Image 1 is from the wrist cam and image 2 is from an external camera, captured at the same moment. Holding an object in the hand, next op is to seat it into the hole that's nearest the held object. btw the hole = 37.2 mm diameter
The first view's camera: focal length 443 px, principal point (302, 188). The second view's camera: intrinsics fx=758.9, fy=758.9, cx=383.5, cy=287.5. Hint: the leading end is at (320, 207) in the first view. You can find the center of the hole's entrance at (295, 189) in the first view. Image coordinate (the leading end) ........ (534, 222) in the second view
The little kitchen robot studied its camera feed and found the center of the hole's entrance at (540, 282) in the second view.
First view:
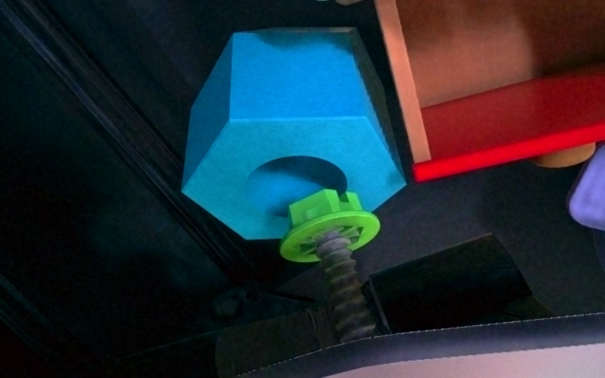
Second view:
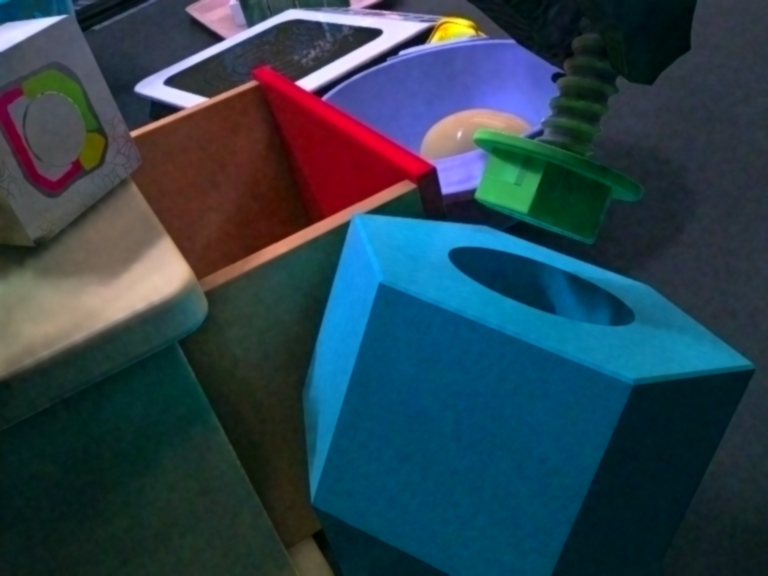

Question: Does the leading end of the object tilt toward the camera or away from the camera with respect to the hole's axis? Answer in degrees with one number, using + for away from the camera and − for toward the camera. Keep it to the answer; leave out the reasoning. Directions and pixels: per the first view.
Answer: -7

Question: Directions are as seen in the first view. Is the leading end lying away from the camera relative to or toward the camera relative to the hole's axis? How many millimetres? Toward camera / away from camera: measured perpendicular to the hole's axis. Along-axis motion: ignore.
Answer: toward, 1 mm

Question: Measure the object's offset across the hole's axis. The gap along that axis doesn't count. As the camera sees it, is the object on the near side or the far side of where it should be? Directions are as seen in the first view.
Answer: the near side
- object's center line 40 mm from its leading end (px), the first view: (354, 322)
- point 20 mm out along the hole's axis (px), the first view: (299, 237)
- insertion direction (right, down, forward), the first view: [-0.07, -0.80, 0.59]
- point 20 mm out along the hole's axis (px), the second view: (577, 184)
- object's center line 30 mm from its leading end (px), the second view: (591, 76)
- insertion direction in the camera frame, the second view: [-0.28, 0.91, 0.30]
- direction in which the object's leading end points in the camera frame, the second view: [-0.35, 0.93, 0.11]
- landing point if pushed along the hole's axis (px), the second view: (517, 267)
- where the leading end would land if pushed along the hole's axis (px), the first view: (318, 185)

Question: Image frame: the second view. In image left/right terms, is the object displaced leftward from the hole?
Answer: Yes

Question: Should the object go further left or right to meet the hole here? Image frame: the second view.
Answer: right

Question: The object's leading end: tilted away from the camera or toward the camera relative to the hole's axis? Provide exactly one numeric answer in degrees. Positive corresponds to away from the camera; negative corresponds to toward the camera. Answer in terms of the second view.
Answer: -12

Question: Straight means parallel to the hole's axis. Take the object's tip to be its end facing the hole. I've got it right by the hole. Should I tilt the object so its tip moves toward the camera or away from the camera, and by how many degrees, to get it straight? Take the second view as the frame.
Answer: Tip away from the camera, 12°

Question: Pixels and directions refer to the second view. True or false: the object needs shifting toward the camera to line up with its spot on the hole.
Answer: True

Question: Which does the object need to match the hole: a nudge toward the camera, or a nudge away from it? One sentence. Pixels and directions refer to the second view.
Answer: It needs a nudge toward the camera.
